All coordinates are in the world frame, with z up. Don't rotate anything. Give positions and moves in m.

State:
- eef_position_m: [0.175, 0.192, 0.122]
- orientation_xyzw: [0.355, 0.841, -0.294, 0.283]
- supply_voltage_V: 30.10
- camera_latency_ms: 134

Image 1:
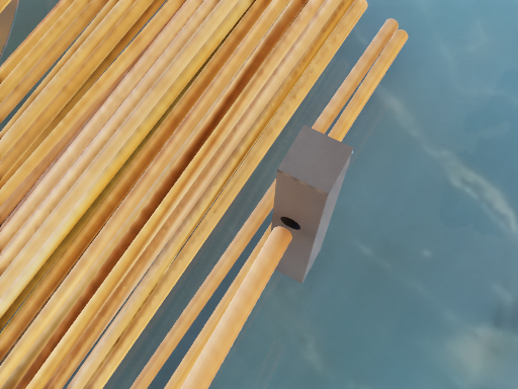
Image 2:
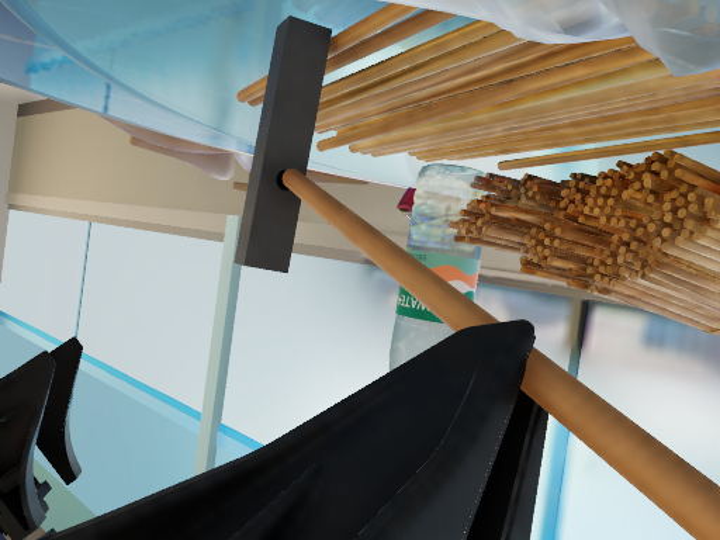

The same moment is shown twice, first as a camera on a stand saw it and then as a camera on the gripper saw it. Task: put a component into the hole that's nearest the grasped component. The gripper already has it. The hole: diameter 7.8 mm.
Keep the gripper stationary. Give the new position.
[0.175, 0.192, 0.122]
